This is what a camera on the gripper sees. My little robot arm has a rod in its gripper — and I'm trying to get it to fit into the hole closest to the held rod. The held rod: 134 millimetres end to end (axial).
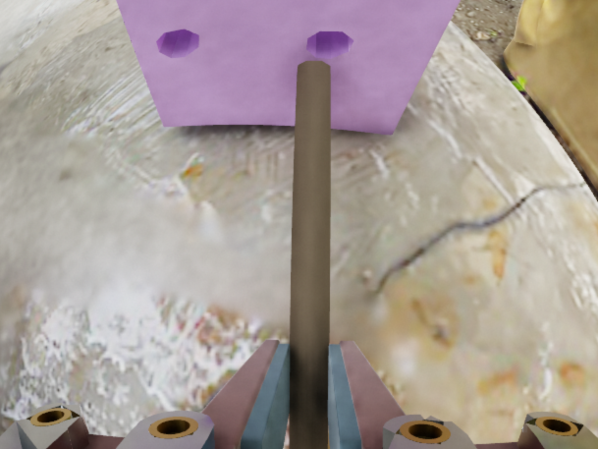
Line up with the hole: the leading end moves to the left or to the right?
right
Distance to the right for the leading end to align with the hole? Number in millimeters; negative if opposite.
5.8
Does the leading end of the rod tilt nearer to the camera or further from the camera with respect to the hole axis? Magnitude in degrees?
4 degrees nearer
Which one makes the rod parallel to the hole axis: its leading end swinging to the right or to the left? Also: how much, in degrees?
0 degrees
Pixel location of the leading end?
(313, 68)
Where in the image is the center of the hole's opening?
(329, 45)
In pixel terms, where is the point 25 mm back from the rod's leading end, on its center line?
(312, 122)
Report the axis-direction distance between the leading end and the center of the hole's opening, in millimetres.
14.3
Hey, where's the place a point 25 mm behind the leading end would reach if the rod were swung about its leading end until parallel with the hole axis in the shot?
(312, 119)
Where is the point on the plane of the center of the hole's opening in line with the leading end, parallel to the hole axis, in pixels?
(314, 44)
